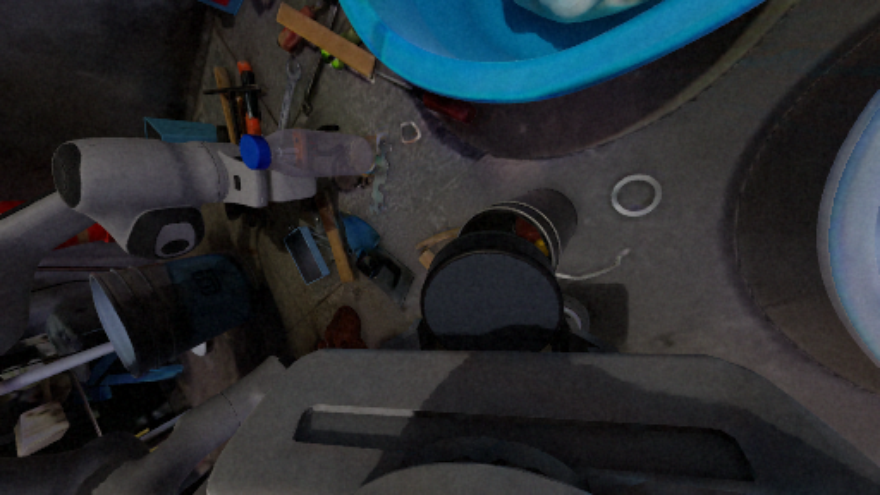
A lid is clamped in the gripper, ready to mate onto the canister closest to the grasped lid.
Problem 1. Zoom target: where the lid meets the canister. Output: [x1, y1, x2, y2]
[350, 90, 630, 370]
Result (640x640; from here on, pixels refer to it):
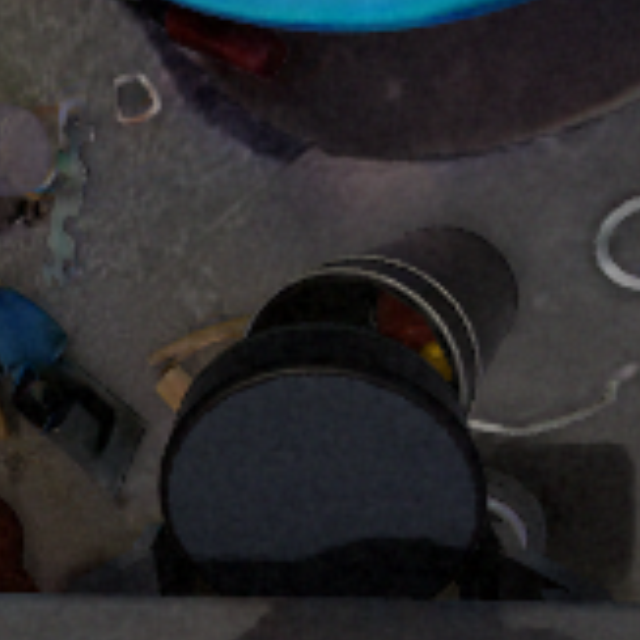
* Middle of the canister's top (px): (339, 384)
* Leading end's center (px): (316, 459)
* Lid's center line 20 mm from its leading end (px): (315, 502)
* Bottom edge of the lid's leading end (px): (308, 573)
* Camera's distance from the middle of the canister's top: 21.8 cm

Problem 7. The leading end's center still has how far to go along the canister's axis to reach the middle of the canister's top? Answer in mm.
Can't tell exactly from this far: roughly 26 to 49 mm. A closer look would settle it.
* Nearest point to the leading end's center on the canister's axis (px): (292, 427)

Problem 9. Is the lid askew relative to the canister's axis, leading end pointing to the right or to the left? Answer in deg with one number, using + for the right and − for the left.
-20

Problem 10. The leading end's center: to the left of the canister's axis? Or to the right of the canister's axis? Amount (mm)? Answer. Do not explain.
Right, 7.6 mm

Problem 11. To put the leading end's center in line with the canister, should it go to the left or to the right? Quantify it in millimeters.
Left, 7.6 mm

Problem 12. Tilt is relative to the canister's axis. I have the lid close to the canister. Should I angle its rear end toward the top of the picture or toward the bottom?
Top

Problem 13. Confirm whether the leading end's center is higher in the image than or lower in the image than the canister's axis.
Lower
